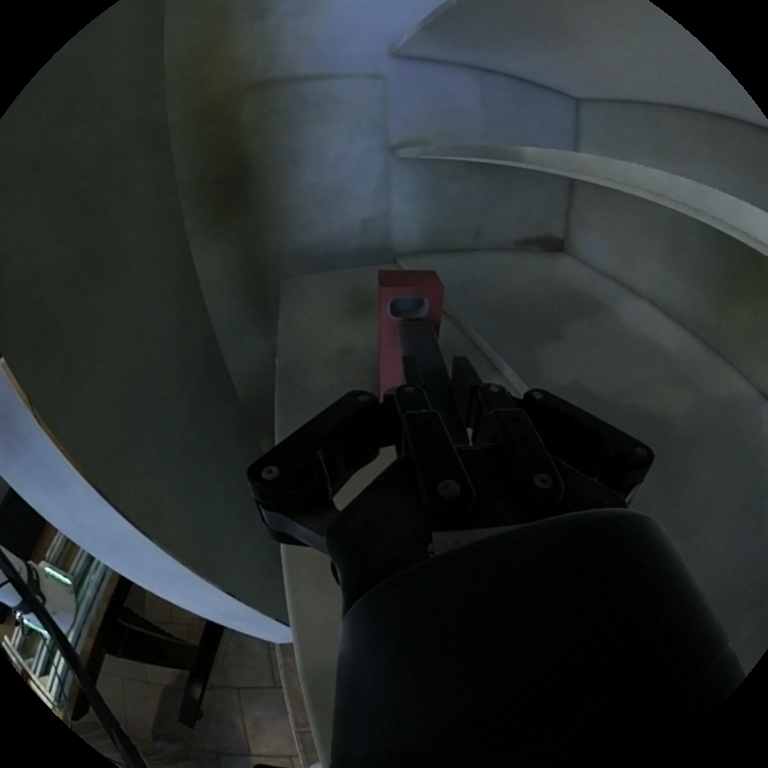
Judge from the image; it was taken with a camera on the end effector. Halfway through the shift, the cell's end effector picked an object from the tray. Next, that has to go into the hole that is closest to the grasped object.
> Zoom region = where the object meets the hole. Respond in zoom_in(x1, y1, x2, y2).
zoom_in(330, 260, 520, 450)
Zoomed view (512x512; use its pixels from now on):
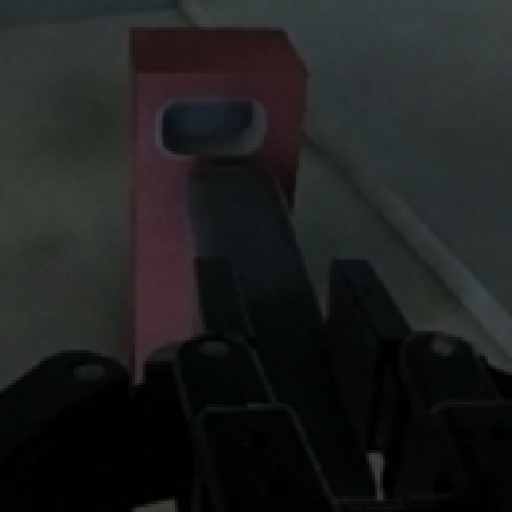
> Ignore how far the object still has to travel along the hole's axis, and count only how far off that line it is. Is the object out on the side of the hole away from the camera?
Yes
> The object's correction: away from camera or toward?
Toward the camera.
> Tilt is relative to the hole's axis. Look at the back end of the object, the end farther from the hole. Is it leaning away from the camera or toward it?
Away
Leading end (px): (226, 181)
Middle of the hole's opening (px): (211, 128)
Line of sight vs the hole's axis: 27°
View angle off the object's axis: 41°
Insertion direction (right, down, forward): [-0.06, -0.64, 0.77]
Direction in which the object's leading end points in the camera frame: [-0.11, -0.75, 0.65]
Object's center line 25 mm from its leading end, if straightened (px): (241, 235)
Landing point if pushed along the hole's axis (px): (225, 176)
